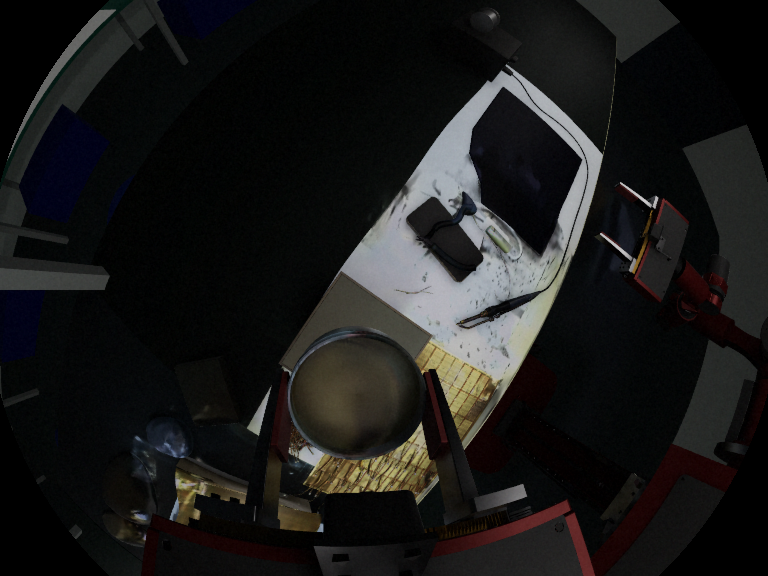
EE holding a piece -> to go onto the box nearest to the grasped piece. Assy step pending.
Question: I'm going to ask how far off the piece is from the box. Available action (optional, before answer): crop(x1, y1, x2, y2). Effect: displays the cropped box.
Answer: crop(210, 180, 550, 520)
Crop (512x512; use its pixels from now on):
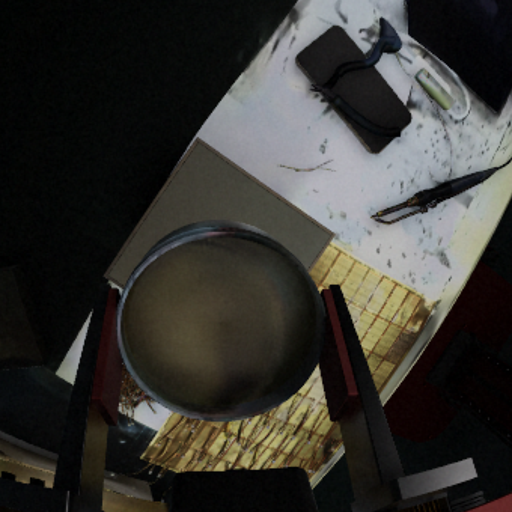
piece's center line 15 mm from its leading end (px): [220, 321]
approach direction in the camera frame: [-0.15, 0.01, 0.99]
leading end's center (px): [218, 307]
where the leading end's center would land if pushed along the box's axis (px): [209, 236]
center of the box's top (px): [220, 257]
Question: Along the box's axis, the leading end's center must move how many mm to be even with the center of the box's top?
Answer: Can't tell exactly from nearly end-on: probably 151 to 185 mm. A look from the side would help.
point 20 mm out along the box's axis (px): [221, 263]
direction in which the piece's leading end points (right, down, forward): [-0.13, 0.00, 0.99]
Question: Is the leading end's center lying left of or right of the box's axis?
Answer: left
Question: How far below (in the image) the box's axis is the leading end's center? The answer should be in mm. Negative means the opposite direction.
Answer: -16.5
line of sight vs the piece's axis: 20°
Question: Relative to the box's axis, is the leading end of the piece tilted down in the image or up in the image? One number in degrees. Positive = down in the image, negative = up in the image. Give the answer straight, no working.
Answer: 0
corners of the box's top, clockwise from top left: [197, 135], [336, 234], [243, 363], [102, 275]
